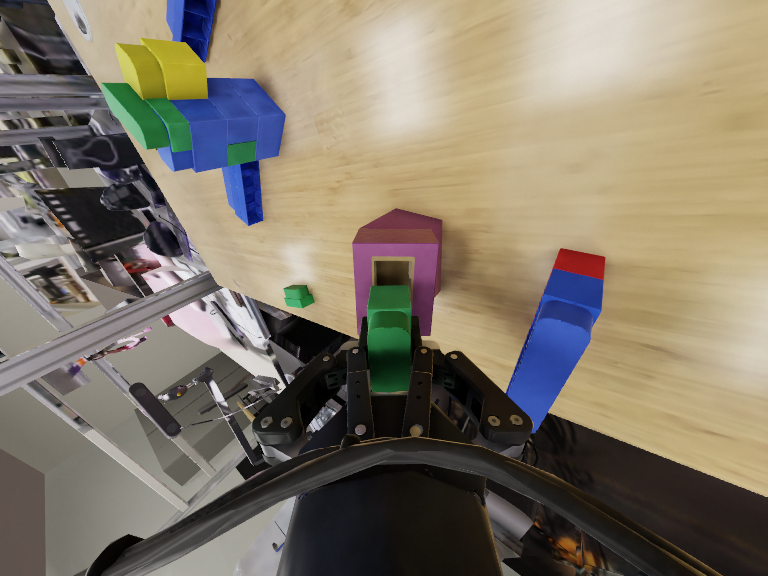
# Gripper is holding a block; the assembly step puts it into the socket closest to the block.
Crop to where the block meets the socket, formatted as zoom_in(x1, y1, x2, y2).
zoom_in(310, 240, 460, 390)
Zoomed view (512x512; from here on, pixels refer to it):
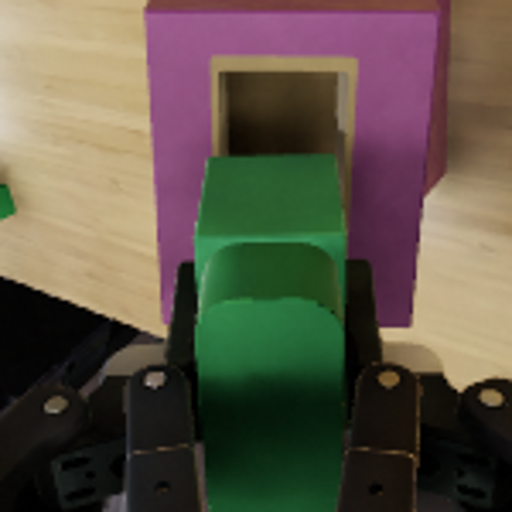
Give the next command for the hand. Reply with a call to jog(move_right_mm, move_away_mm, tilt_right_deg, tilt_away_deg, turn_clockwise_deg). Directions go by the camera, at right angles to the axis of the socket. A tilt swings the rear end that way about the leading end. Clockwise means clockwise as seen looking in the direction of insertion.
jog(2.1, -16.8, 0, 0, 2)
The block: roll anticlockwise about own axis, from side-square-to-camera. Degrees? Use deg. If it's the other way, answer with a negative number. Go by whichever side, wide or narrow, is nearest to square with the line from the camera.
2
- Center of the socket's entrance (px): (281, 186)
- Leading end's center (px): (273, 265)
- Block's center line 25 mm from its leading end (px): (273, 324)
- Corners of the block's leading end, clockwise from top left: (206, 156), (335, 154), (333, 362), (219, 363)
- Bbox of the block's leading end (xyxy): [206, 154, 335, 363]
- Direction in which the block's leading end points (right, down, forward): [0.03, -0.44, 0.90]
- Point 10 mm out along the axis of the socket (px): (282, 205)
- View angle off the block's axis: 33 degrees
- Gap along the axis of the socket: 11.5 mm
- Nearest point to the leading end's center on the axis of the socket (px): (282, 208)
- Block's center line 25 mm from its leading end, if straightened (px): (273, 324)
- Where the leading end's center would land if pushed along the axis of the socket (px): (273, 242)
